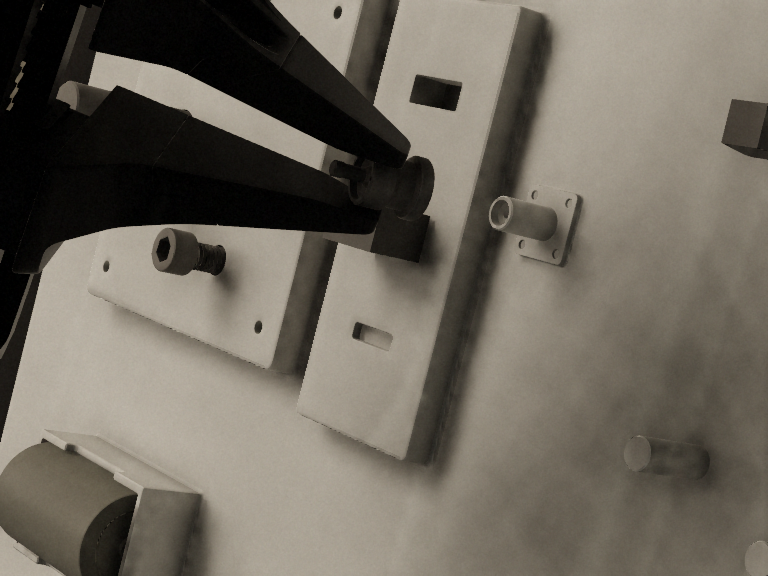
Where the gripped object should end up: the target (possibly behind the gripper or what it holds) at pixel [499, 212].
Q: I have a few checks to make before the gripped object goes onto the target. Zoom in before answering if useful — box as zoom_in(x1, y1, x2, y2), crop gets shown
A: zoom_in(270, 60, 550, 340)
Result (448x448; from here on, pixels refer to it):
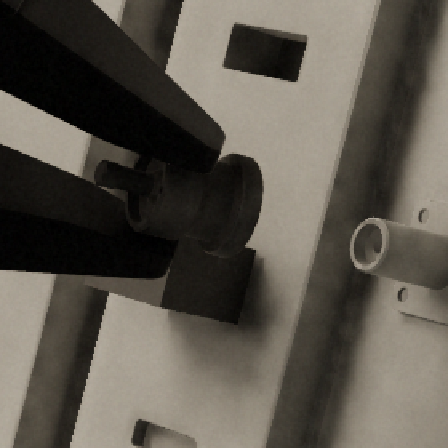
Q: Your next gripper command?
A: Swing the gripped object's rear end 14 degrees towards the camera, pivoting on its leading end. Shift the gripped object 0.6 mm away from the camera. Then push it straight on.
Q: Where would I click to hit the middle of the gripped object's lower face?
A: (239, 208)
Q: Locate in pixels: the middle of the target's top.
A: (367, 244)
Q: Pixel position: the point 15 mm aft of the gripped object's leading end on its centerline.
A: (145, 183)
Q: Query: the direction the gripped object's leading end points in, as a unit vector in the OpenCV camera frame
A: [0.89, 0.20, 0.41]
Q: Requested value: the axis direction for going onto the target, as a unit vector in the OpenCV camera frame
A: [0.77, 0.16, 0.62]
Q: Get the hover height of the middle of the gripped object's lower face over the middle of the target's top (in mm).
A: 25.6
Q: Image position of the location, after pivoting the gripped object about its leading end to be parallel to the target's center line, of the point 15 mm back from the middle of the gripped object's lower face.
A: (158, 187)
